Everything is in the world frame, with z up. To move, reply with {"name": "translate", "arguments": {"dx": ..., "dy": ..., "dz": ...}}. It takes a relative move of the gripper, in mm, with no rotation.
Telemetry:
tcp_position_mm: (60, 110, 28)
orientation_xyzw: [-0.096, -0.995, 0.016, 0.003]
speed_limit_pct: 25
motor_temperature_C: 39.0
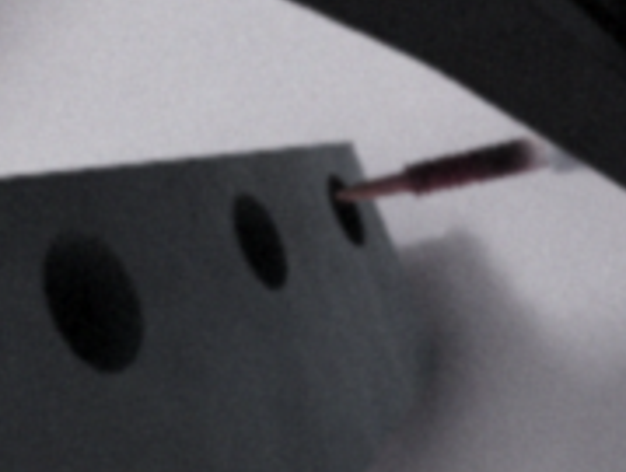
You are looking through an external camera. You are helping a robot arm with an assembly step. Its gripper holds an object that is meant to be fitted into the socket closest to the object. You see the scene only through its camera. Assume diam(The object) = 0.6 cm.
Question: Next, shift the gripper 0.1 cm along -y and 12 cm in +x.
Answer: {"name": "translate", "arguments": {"dx": 120, "dy": -1, "dz": 0}}
